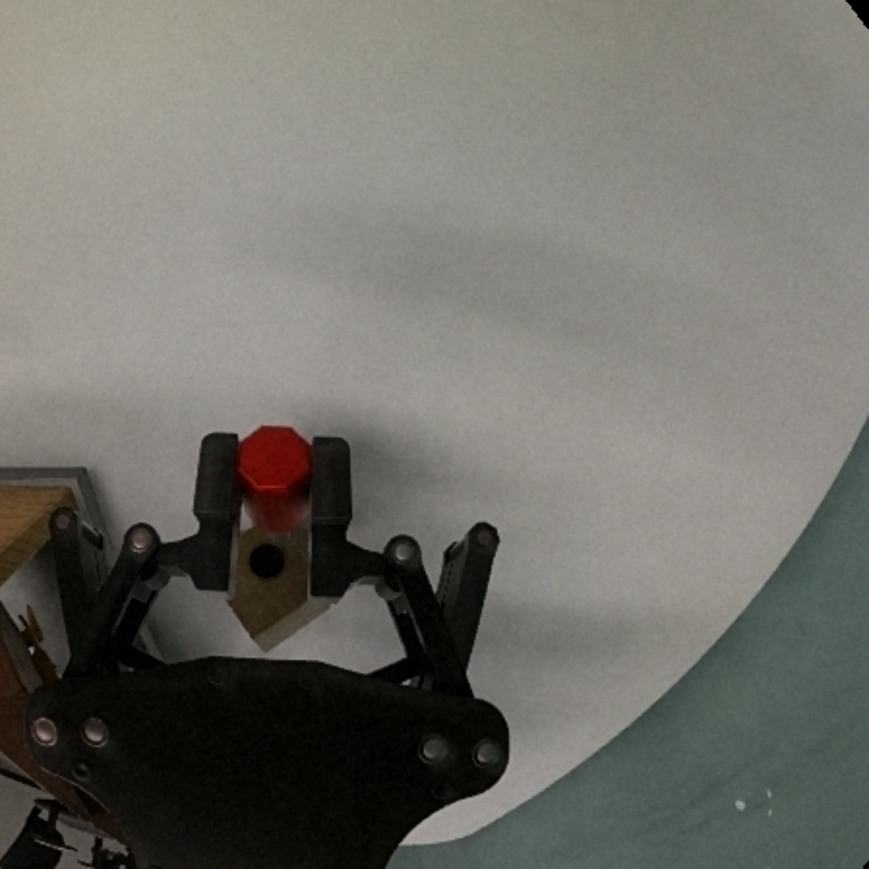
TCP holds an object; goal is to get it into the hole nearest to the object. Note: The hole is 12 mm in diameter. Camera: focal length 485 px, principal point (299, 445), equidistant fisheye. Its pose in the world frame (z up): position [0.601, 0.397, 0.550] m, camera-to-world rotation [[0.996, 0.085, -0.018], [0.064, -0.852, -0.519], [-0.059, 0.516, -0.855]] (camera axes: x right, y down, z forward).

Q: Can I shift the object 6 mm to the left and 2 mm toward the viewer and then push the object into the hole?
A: No. Swing the object's tail end 3 degrees to the left and 8 degrees away from the viewer, pivoting on its leading end. Then make that move, and slide it straight in.
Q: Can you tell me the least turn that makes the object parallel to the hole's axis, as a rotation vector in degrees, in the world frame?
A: [-6, -3, 5]
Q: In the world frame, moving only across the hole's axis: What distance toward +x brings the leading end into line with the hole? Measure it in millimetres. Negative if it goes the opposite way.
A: -5
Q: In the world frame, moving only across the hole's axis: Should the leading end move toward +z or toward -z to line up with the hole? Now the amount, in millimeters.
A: 4 mm +z
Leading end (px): (278, 534)
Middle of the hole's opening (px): (266, 560)
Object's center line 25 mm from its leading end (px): (277, 506)
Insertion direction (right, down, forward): [0.07, 0.55, 0.83]
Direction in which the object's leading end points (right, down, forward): [-0.02, 0.46, 0.89]
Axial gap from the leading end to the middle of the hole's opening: 12 mm
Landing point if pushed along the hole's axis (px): (282, 548)
